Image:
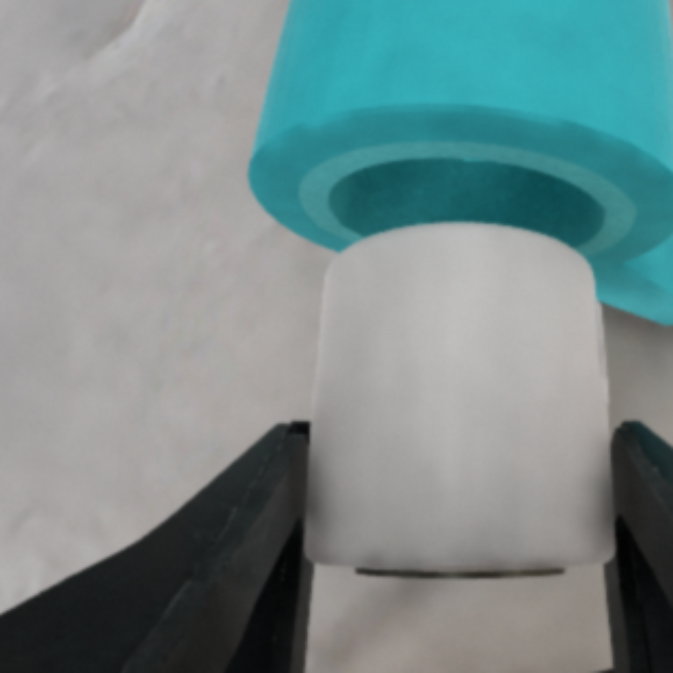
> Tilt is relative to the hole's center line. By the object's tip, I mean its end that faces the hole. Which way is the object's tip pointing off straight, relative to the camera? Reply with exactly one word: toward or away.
away

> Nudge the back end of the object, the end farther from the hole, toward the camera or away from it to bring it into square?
Away from it

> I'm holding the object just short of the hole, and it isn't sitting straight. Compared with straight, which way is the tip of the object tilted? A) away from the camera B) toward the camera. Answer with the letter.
A

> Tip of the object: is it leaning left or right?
Left.

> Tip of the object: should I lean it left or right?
Right.

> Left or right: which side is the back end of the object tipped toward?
Right

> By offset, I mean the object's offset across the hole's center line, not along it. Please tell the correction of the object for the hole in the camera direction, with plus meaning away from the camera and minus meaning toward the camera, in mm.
+2.5 mm
